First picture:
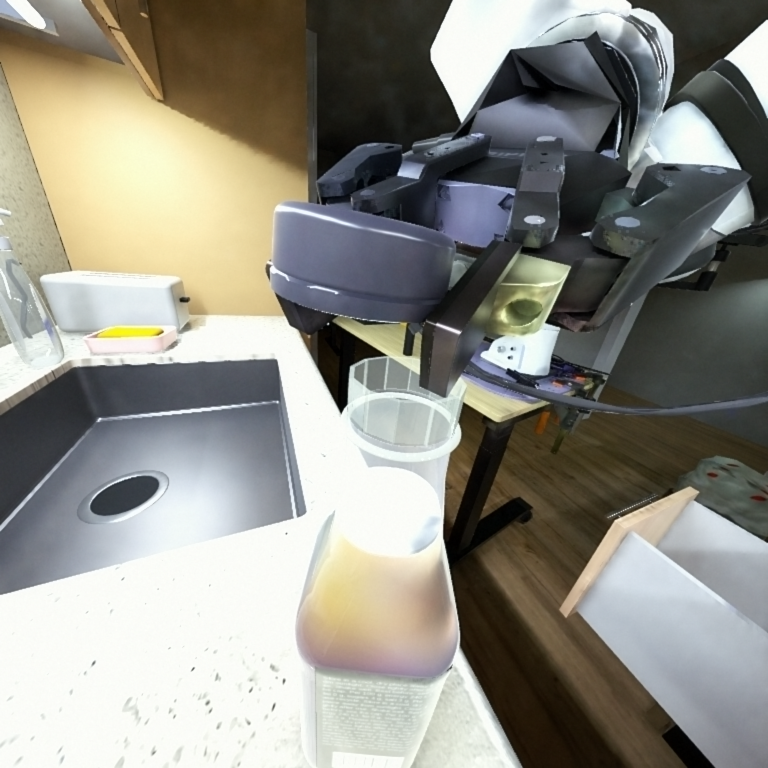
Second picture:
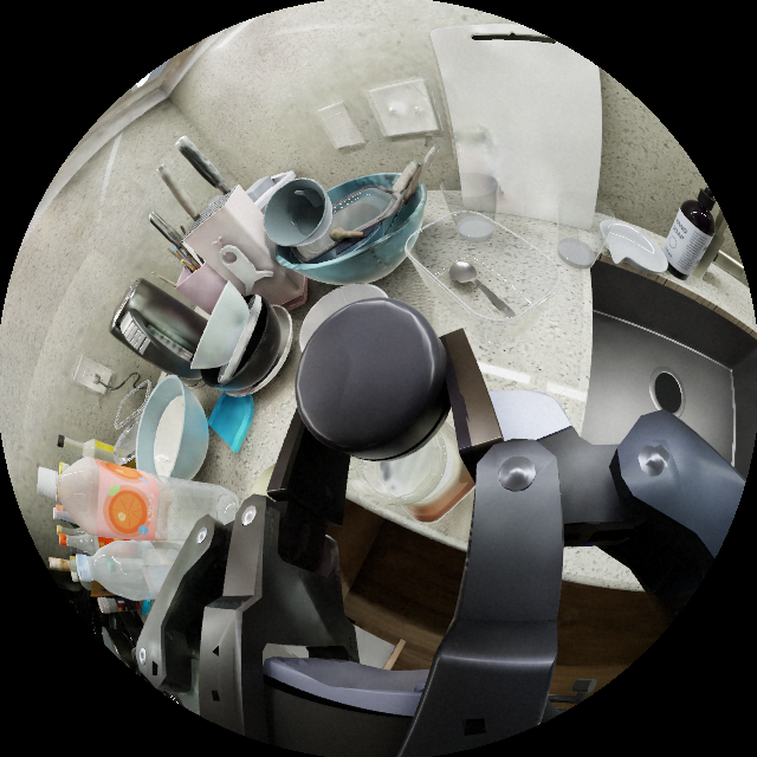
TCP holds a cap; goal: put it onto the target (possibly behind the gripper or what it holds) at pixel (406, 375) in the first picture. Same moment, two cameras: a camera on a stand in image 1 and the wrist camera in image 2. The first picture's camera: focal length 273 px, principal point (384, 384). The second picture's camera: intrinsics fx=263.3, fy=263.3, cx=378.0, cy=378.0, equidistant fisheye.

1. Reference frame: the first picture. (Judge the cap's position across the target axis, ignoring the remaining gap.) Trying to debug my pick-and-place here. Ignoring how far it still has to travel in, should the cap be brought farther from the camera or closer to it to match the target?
Farther
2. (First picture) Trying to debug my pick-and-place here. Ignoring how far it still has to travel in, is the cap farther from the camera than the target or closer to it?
Closer
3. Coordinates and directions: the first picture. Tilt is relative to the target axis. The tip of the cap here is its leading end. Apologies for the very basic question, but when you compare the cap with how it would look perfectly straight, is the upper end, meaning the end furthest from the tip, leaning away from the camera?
No
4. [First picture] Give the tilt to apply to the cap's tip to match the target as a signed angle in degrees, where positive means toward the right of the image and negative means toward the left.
+4.6°
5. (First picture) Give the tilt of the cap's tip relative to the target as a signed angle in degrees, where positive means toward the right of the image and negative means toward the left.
-4.6°
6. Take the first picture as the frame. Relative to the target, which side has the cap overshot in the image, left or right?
Left
